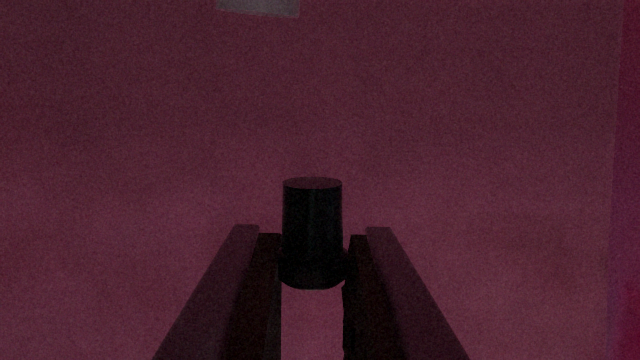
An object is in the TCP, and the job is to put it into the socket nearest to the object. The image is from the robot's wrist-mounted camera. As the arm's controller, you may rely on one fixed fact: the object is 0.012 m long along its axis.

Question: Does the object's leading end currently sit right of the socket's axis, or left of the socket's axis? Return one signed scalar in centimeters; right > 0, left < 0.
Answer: 0.8
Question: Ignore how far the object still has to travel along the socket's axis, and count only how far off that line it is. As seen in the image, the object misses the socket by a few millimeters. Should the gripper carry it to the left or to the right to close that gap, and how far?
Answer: To the left, 8 mm
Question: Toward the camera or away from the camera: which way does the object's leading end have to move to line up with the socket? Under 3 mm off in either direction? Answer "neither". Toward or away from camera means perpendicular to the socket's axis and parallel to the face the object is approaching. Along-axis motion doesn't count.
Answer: Away
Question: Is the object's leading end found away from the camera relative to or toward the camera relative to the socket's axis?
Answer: Toward
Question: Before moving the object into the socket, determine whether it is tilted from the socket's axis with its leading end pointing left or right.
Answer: Left
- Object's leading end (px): (312,182)
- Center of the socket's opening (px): (257,13)
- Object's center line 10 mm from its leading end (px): (312,264)
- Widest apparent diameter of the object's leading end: 61 px
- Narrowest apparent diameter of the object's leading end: 13 px
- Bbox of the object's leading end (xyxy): [282, 176, 342, 189]
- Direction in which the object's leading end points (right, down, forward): [0.00, -0.98, -0.20]
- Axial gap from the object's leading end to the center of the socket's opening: 1.8 cm
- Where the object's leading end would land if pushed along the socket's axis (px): (328,19)
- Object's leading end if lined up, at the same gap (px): (246,169)
